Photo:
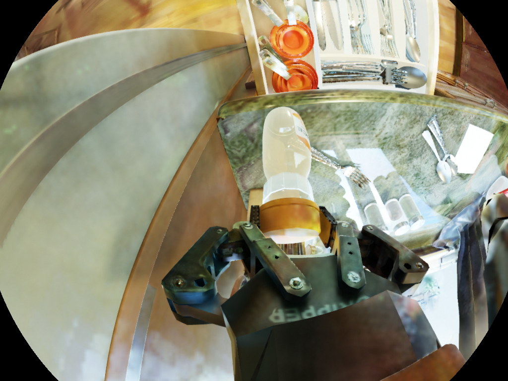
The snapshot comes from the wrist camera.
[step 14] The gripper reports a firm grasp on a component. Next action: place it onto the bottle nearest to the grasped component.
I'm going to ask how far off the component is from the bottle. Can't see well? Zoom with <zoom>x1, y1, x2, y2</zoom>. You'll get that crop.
<zoom>230, 160, 330, 260</zoom>
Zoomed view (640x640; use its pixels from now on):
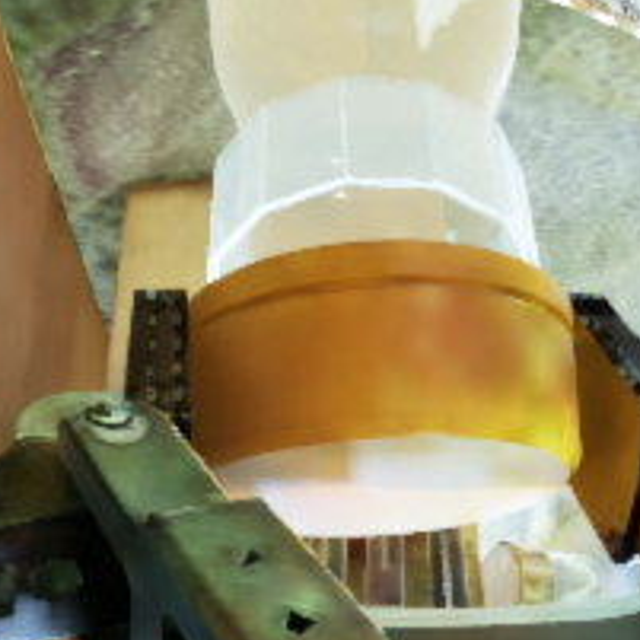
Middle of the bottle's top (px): (372, 297)
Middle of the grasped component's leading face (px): (372, 325)
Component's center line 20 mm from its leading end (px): (379, 466)
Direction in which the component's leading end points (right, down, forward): [0.03, -0.87, 0.49]
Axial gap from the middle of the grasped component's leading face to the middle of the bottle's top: 7 mm
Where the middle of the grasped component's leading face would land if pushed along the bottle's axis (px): (370, 286)

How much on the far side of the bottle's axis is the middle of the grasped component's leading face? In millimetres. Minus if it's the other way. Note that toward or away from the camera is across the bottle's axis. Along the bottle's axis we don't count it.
-3

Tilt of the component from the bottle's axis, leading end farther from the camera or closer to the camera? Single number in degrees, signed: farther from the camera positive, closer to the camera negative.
-15.5

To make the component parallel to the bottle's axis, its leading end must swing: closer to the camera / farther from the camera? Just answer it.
Farther
